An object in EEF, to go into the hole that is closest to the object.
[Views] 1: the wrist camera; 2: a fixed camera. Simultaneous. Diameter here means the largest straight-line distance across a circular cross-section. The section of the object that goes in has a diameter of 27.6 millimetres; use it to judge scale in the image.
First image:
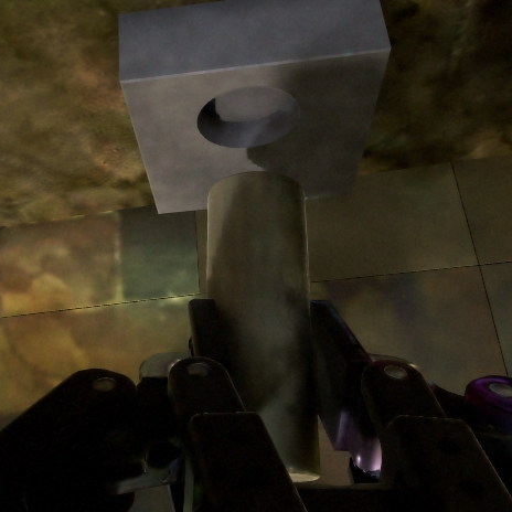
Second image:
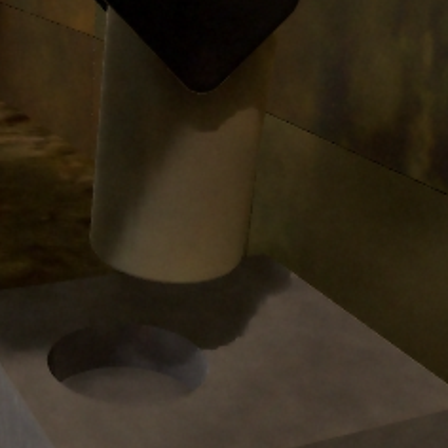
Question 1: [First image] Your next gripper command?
Swing the object's tail end 5 deg right, pivoting on its leading end. Move the object 6 mm closer to the camera. Then push it straight in.
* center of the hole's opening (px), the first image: (248,119)
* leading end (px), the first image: (255,194)
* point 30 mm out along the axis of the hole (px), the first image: (258,207)
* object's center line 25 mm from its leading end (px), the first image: (257,274)
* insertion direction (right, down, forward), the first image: [-0.04, -0.90, 0.43]
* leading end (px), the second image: (165,247)
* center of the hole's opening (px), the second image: (128,360)
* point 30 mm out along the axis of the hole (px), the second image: (138,211)
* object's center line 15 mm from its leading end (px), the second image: (174,170)
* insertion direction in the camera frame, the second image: [-0.08, 0.91, 0.42]
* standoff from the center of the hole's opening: 22 mm
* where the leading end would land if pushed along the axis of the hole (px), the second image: (157,355)
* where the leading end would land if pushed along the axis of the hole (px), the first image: (248,130)
